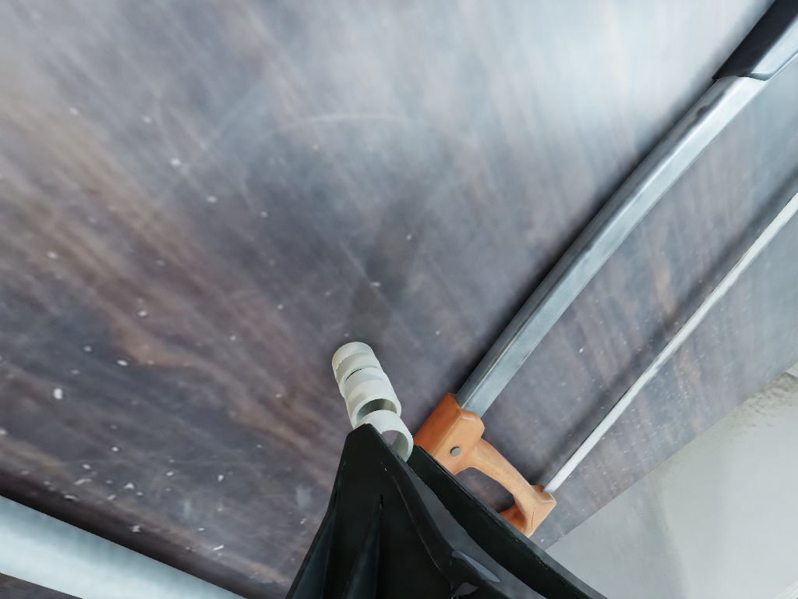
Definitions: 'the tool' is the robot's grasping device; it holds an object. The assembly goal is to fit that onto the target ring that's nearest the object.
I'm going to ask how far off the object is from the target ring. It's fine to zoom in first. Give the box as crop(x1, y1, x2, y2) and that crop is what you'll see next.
crop(320, 350, 450, 480)
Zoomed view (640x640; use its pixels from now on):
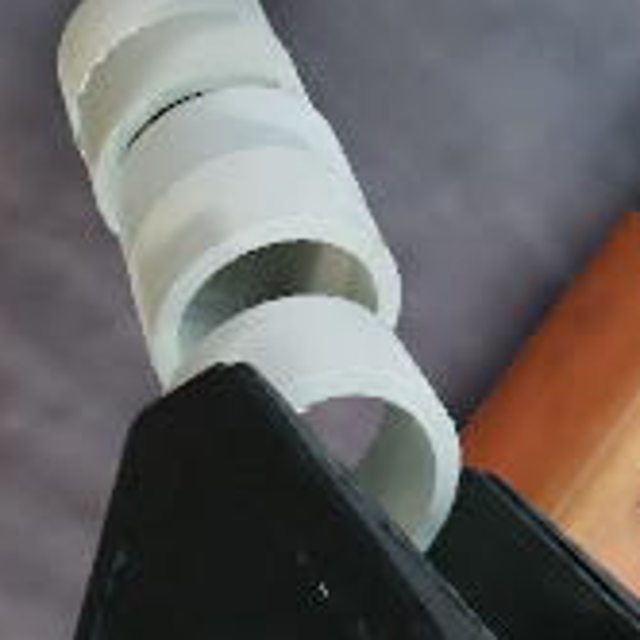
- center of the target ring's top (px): (279, 324)
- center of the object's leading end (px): (283, 415)
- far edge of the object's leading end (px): (321, 516)
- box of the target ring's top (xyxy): [154, 219, 400, 425]
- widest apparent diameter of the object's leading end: 279 px
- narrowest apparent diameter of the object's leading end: 216 px
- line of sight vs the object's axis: 40°
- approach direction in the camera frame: [-0.30, -0.41, 0.86]
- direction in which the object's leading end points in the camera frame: [-0.36, -0.27, 0.89]
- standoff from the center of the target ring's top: 9.4 mm
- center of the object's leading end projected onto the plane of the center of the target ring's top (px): (253, 332)
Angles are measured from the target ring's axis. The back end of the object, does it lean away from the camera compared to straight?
No
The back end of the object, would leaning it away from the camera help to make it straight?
Yes
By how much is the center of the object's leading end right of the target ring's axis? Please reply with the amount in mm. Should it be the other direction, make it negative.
-2.1
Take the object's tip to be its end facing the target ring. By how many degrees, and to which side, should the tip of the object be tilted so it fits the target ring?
6° to the right
